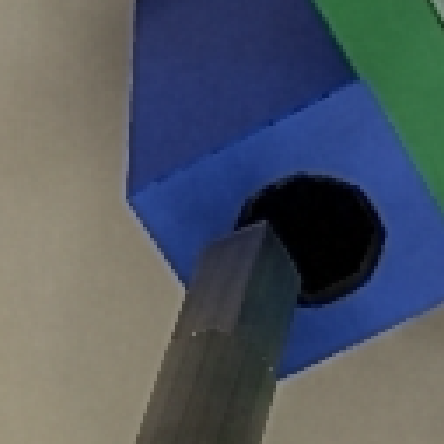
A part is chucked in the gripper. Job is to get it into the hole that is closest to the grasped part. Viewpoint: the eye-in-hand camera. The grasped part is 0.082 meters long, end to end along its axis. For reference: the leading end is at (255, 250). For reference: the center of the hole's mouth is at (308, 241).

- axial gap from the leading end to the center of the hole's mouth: 3.9 mm
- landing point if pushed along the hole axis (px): (255, 231)
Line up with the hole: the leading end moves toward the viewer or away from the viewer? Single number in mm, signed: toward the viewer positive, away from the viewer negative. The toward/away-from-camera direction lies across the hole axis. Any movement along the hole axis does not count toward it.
-1.6
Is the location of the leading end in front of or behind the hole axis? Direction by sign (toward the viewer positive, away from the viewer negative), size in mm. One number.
1.6
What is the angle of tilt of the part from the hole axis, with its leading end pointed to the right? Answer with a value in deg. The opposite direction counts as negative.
11
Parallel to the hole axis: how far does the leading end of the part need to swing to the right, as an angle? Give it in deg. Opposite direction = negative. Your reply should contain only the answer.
-11
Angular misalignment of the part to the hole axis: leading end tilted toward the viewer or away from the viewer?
toward
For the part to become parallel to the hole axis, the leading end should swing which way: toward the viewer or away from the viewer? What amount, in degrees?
3 degrees away
